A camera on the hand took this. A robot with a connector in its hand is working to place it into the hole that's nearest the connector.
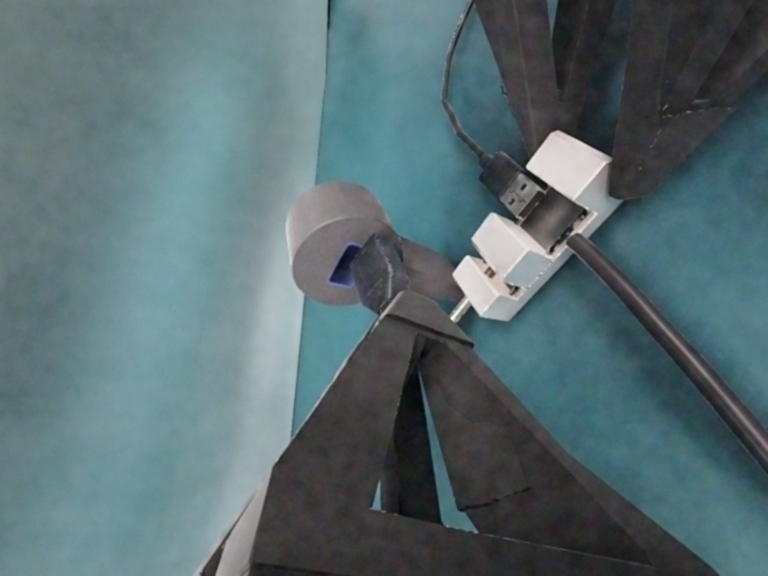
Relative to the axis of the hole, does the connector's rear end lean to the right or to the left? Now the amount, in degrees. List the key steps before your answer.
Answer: Leading end at (370, 252)
20 mm back along its center line: (383, 287)
If it were straight, that would be at (384, 287)
The difference has a component of 0.8 px to the left
At about 2.94 px/mm, that's 0.8 / 2.94 = 0.3 mm
Its rear end leans asin(0.3 / 20) = 1° that way, so its leading end points to the right
Answer: left, 1°
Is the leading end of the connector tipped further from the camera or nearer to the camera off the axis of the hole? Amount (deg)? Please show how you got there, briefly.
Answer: If it were straight, the connector would be seen about 39° from end-on
It's seen about 38° from end-on
Its rear end leans 39 - 38 = 1° nearer to the camera, so its leading end points further from the camera
Answer: further, 1°
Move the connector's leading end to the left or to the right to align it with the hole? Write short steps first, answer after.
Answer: Leading end at (370, 252), hole at (350, 266)
Gap along the axis ≈ 1.5 mm
Pushed straight in, it lands at (369, 250)
Its miss has a component of 23.4 px to the right
Scale that way ≈ 2.58 px/mm
Offset = 23.4 / 2.58 = 9.1 mm
Answer: left
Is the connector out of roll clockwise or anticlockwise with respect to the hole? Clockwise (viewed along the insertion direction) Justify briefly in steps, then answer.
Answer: Across its leading end, its midline runs from (357, 269) to (383, 235)
Matched to the hole, that would run from (359, 269) to (380, 234)
So it's rolled about 7° clockwise
Answer: clockwise
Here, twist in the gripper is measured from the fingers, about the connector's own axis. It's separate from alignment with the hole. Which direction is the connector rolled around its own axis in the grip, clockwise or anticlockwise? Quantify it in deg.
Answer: clockwise, 11°
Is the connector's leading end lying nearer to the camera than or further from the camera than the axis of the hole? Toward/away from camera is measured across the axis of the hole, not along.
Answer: nearer
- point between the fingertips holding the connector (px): (394, 313)
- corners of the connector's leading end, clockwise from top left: (373, 230), (392, 240), (366, 272), (347, 264)
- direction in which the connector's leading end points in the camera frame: [-0.26, -0.66, 0.71]
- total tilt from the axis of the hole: 1°
